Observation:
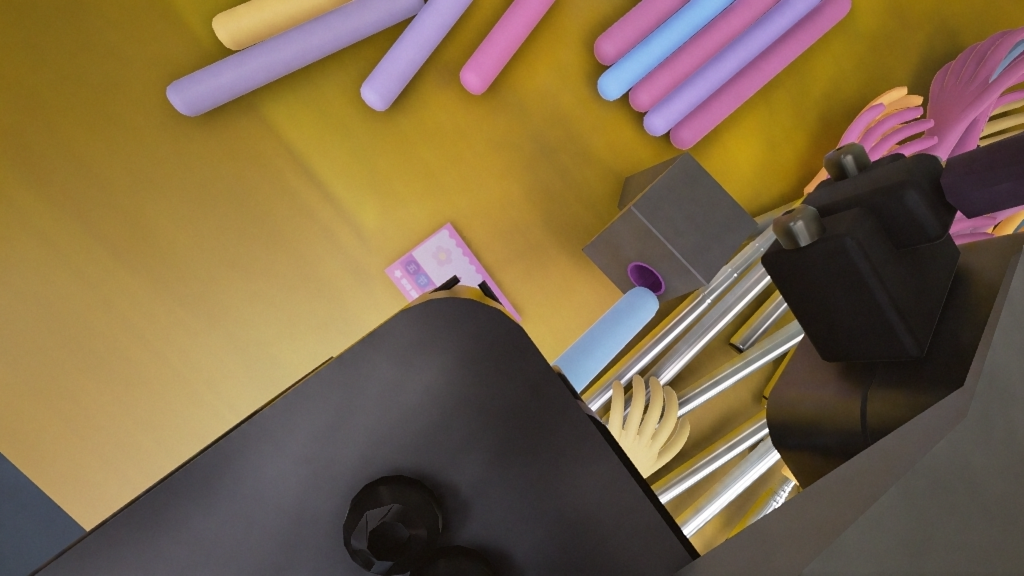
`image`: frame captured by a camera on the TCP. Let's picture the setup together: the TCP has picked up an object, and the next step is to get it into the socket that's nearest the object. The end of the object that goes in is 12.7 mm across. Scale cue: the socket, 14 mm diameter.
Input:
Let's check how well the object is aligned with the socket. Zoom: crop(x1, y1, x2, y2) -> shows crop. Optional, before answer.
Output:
crop(540, 210, 710, 380)
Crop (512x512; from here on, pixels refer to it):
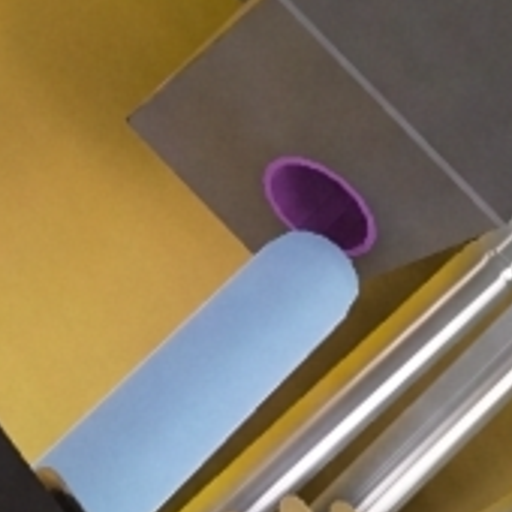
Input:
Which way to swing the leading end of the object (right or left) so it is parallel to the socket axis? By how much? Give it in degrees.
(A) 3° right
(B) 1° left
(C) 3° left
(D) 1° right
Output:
C
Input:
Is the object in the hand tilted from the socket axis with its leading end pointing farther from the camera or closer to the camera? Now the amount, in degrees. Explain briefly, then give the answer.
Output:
Leading end at [320, 265]
30 mm back along its center line: [166, 416]
If it were straight, that would be at [170, 432]
The difference has a component of 7.5 px closer to the camera
At about 3.18 px/mm, that's 7.5 / 3.18 = 2.4 mm
Its tail end leans asin(2.4 / 30) = 5° that way, so its leading end points farther from the camera
Answer: 5° farther
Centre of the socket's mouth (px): [318, 207]
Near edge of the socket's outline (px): [339, 182]
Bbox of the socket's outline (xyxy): [269, 163, 368, 250]
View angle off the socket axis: 57°
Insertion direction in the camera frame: [0.69, -0.64, 0.34]
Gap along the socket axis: 5.1 mm
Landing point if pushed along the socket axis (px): [344, 238]
